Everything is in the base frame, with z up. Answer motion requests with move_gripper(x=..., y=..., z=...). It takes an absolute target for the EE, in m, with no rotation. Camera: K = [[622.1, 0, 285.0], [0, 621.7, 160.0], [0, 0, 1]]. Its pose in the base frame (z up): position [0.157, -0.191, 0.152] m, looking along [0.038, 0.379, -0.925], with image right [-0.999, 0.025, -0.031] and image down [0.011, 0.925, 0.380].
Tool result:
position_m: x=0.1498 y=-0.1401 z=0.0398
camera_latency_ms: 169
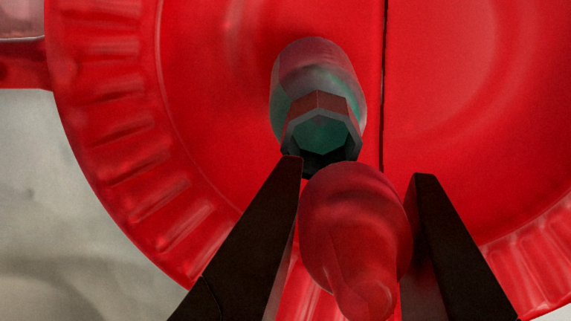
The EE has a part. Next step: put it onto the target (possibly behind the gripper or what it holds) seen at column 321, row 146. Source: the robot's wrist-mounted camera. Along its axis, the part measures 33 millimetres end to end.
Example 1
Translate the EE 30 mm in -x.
move_gripper(x=0.1198, y=-0.1401, z=0.0398)
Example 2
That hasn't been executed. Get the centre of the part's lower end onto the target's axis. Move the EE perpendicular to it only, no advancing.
move_gripper(x=0.1550, y=-0.1506, z=0.0398)
